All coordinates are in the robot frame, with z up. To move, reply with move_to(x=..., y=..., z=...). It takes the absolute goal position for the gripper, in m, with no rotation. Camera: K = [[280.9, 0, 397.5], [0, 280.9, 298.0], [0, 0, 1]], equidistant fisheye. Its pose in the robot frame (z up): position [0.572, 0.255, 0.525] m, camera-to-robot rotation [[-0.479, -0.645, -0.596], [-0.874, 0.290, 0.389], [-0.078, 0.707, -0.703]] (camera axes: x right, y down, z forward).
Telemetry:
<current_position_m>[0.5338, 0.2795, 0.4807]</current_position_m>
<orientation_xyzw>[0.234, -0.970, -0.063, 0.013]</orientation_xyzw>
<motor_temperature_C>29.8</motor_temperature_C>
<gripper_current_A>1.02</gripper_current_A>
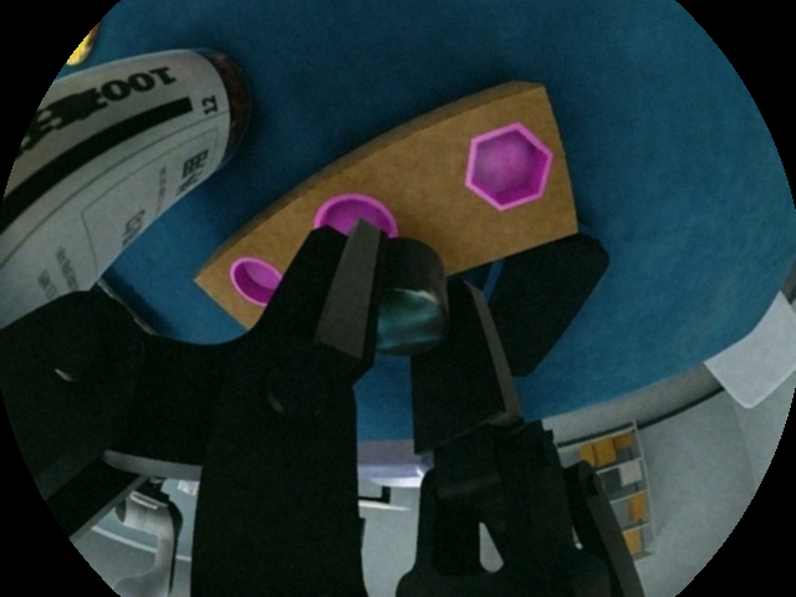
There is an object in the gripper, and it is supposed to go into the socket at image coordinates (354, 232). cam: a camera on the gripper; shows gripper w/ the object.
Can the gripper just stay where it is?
move_to(x=0.5338, y=0.2795, z=0.4807)
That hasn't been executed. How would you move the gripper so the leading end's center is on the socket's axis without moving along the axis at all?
move_to(x=0.5357, y=0.3003, z=0.4807)
